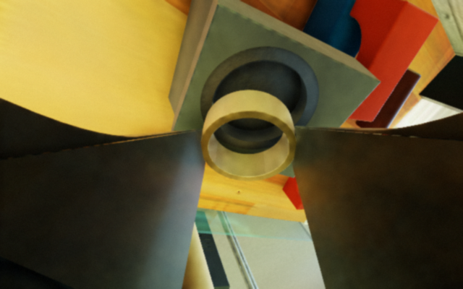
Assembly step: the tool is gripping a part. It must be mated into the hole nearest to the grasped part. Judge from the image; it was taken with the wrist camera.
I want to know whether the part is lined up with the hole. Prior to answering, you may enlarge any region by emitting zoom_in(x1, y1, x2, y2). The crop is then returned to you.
zoom_in(130, 0, 360, 230)
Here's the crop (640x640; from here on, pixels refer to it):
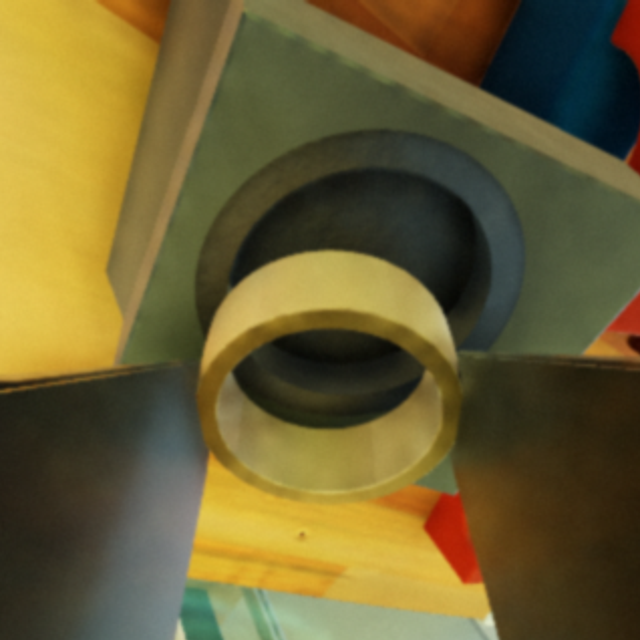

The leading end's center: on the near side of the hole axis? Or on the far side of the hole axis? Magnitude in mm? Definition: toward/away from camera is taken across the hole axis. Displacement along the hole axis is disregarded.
far side, 8.3 mm

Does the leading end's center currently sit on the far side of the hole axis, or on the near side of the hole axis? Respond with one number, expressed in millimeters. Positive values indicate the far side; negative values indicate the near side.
8.3
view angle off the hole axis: 34.1°

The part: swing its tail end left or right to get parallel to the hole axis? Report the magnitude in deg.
right, 5.7°

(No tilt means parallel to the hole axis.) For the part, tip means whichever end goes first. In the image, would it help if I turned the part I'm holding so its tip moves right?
No
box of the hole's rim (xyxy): [228, 168, 491, 395]
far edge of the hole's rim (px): [377, 391]
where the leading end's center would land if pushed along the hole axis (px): [325, 346]
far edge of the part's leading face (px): [347, 440]

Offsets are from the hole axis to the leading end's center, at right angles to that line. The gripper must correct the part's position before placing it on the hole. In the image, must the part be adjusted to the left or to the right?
To the right
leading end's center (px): [327, 357]
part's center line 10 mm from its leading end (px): [328, 397]
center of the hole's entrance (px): [359, 296]
